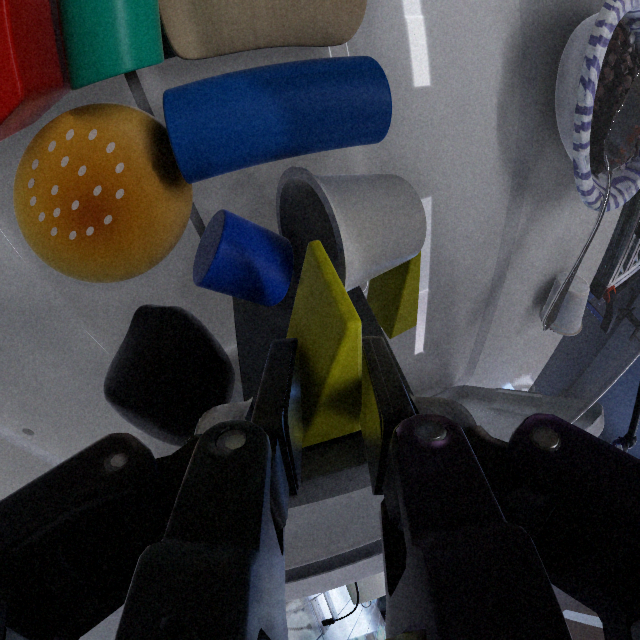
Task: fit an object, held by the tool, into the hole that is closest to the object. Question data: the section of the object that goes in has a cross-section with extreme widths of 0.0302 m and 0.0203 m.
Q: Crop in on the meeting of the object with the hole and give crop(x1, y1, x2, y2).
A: crop(200, 230, 510, 540)
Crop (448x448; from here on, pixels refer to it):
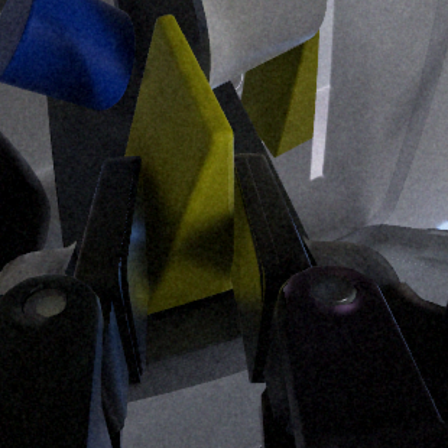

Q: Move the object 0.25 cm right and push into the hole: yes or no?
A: Yes. It's already straight, so go ahead.

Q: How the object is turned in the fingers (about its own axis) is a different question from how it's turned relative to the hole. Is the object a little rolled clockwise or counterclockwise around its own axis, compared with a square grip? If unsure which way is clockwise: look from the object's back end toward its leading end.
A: counterclockwise

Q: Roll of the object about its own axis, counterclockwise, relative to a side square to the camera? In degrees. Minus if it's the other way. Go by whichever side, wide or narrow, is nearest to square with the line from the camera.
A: +1.8

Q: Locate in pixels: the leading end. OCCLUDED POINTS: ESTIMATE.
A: [169, 243]

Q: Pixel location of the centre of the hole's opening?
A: [181, 244]

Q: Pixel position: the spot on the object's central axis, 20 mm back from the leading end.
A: [155, 191]

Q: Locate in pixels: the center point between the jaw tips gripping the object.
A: [181, 202]

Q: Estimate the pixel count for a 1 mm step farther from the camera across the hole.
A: 4.0

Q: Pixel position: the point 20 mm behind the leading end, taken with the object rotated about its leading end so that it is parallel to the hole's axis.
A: [155, 194]

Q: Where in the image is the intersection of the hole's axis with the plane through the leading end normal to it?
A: [181, 241]

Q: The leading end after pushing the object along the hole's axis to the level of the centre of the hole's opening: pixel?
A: [170, 246]
